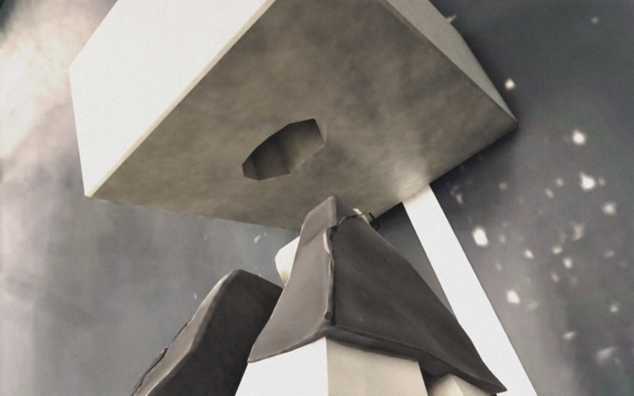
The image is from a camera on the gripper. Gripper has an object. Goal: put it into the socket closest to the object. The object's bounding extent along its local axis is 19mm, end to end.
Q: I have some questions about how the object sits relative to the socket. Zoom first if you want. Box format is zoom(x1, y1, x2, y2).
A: zoom(180, 40, 420, 280)
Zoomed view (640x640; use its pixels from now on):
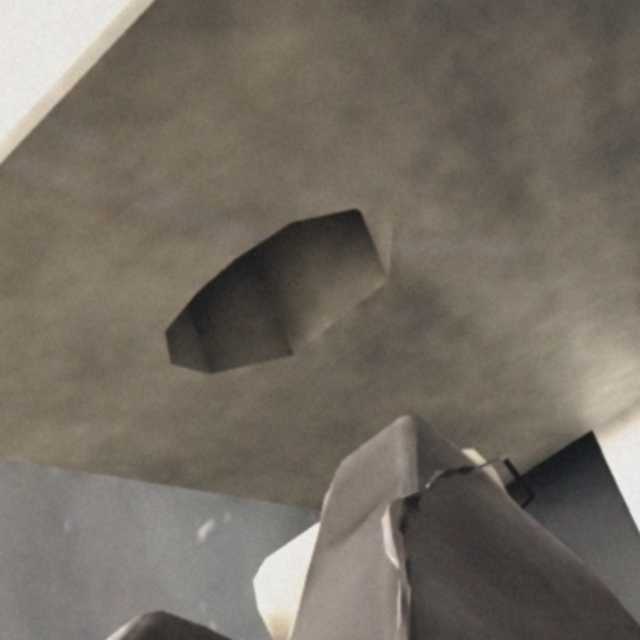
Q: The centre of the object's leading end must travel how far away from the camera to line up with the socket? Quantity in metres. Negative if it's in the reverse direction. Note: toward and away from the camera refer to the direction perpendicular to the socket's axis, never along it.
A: 0.000
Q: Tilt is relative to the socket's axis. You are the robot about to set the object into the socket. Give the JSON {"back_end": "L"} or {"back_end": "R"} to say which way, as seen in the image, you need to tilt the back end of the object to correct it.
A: {"back_end": "L"}
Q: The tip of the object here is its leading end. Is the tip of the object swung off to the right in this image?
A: No.
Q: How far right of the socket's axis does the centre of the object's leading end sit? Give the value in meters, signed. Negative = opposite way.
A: 0.000
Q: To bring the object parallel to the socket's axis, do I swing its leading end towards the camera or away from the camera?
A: away
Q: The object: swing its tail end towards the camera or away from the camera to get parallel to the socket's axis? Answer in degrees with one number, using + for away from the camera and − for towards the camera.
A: -9
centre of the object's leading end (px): (356, 507)
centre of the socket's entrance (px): (281, 298)
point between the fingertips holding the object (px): (365, 593)
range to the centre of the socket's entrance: 8.6 cm
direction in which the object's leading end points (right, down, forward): [-0.44, -0.85, 0.28]
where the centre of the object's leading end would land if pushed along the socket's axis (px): (280, 299)
